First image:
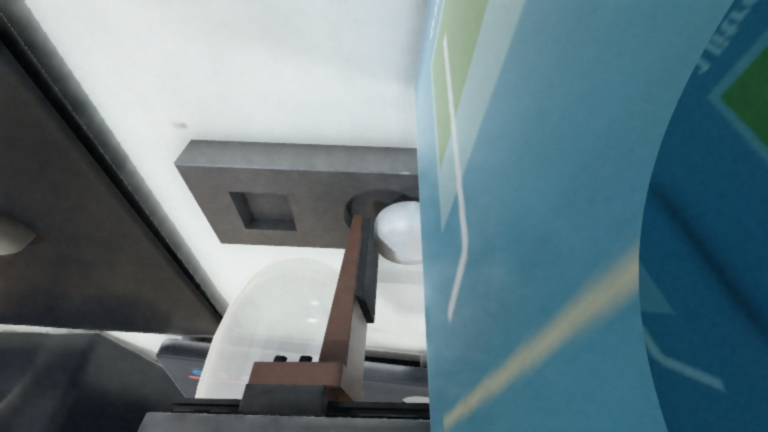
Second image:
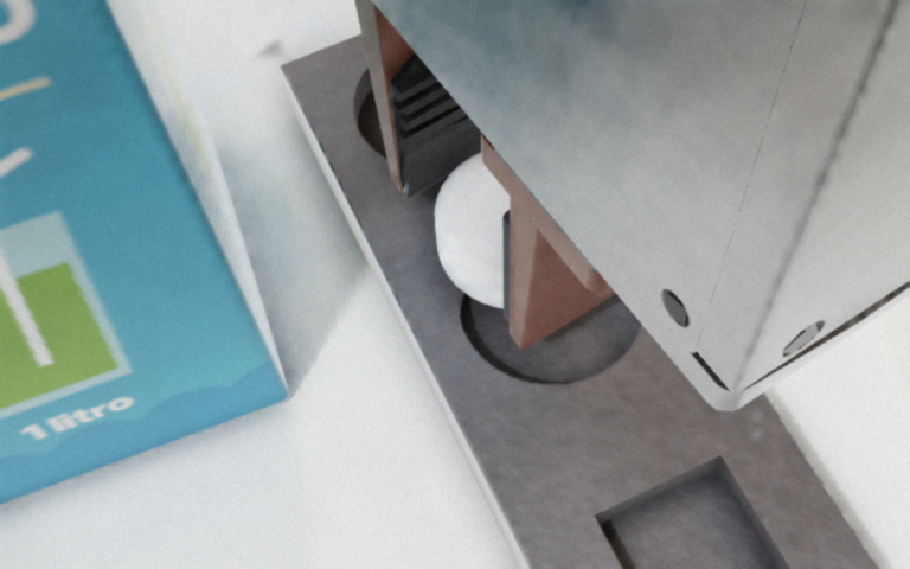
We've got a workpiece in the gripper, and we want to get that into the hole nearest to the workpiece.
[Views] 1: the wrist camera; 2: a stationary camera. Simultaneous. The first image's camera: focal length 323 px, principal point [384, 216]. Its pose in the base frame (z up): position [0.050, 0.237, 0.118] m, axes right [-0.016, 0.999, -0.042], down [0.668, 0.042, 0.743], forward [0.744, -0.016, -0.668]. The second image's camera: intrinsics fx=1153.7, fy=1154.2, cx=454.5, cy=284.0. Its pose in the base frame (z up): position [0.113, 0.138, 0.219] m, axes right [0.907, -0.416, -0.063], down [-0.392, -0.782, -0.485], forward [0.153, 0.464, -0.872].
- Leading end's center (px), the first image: [409, 225]
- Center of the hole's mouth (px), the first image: [382, 217]
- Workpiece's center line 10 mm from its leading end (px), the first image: [409, 242]
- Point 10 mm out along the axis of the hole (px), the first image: [381, 234]
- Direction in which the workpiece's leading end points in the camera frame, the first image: [0.05, -0.74, 0.67]
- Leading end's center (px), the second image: [517, 240]
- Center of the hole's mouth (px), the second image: [550, 299]
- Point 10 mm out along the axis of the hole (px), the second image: [551, 274]
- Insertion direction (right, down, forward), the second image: [0.06, 0.48, 0.87]
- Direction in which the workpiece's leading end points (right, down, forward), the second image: [0.06, 0.48, 0.88]
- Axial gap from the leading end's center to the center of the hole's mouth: 5.0 mm
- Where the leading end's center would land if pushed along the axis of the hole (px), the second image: [517, 253]
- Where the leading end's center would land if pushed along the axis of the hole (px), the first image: [409, 216]
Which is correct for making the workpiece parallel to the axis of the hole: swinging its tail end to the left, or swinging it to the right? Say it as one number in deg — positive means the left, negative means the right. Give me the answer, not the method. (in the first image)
0
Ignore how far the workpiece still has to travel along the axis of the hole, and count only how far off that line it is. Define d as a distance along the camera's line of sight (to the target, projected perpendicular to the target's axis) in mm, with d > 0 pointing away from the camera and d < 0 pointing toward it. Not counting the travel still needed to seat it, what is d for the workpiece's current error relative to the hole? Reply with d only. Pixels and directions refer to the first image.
-0.9
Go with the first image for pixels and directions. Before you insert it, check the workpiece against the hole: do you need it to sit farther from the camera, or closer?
Farther
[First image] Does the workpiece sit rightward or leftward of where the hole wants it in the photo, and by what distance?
Rightward, 12.5 mm
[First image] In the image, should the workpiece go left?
Yes
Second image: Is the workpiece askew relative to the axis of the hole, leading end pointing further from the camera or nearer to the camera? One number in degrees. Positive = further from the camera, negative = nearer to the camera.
0
